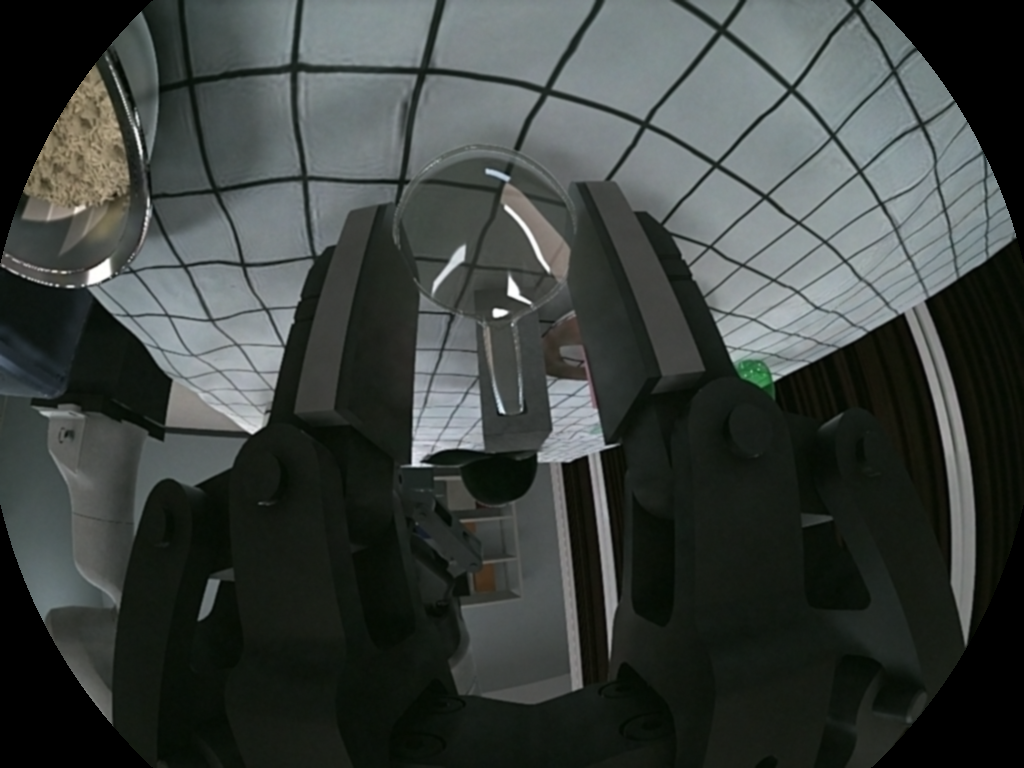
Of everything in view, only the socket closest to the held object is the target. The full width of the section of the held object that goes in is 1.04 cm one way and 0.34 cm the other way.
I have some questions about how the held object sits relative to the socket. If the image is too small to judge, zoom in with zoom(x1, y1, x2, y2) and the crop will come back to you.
zoom(460, 360, 560, 460)
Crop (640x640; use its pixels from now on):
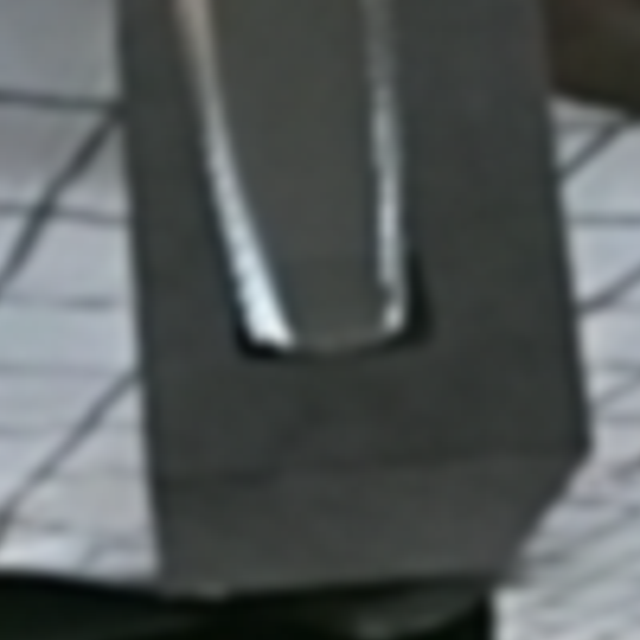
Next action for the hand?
Tilt the held object's rear end 5 degrees to the right, pivoting on its leading end. Shift the held object 3 mm away from the viewer. Then guide it straight in.
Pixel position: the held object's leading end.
(330, 332)
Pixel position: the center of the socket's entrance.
(333, 304)
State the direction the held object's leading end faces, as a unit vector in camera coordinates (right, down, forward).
[0.03, 0.34, 0.94]
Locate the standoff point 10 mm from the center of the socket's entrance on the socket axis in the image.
(340, 263)
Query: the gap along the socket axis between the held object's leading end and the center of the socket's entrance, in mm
3 mm
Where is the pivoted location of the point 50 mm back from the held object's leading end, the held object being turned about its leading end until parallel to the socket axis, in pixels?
(378, 69)
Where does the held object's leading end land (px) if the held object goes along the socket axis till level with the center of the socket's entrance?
(328, 345)
